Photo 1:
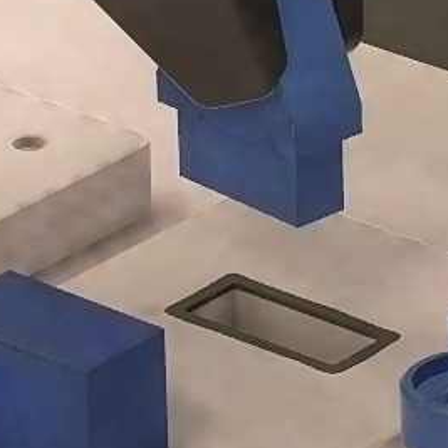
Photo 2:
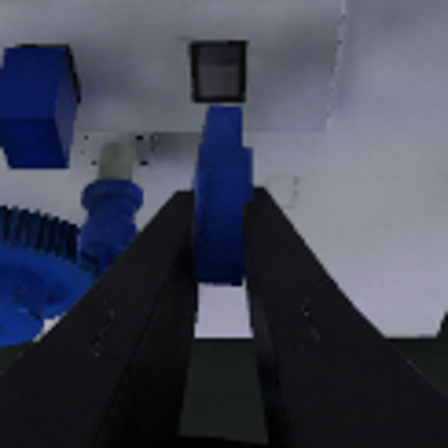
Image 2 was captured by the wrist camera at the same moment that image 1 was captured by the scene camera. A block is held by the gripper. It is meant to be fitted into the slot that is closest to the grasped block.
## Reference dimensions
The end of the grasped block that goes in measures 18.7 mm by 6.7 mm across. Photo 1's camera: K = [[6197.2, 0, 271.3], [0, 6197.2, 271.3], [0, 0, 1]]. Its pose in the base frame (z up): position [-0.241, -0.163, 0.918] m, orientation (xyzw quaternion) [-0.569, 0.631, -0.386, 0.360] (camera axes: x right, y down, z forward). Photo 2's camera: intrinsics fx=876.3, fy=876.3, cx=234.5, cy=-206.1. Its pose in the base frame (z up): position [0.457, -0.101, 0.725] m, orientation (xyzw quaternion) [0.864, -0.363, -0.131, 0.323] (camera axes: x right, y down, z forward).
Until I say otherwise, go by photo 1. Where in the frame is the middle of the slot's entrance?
[283, 323]
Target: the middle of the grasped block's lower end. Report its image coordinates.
[261, 192]
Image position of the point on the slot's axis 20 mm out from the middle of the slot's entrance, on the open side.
[280, 151]
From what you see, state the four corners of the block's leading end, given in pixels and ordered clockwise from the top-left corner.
[178, 175], [225, 157], [344, 210], [298, 229]
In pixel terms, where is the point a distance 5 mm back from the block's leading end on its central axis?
[260, 149]
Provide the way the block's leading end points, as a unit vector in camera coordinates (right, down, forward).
[0.02, 0.90, 0.43]
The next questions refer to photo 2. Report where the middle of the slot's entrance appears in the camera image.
[218, 73]
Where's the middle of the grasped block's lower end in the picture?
[219, 131]
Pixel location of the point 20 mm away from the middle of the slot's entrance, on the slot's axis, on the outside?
[218, 166]
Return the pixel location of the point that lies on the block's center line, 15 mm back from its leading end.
[219, 208]
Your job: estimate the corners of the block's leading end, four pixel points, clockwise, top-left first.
[208, 104], [242, 107], [229, 155], [197, 154]
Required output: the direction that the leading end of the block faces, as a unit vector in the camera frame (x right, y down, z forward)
[-0.01, -0.64, 0.77]
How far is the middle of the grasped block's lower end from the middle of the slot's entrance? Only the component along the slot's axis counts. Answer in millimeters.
14.3 mm
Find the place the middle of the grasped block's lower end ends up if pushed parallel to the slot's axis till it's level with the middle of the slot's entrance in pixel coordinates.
[219, 66]
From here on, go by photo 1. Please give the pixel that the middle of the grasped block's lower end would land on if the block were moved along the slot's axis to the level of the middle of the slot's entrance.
[263, 315]
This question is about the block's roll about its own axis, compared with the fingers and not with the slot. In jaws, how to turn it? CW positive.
-11.0°
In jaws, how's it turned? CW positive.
+11.0°
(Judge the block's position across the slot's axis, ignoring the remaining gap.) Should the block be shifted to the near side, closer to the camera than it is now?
Yes
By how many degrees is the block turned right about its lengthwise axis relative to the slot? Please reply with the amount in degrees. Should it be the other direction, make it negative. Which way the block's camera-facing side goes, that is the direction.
-7.6
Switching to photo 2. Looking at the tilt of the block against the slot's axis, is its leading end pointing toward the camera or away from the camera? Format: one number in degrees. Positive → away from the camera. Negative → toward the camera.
0.8
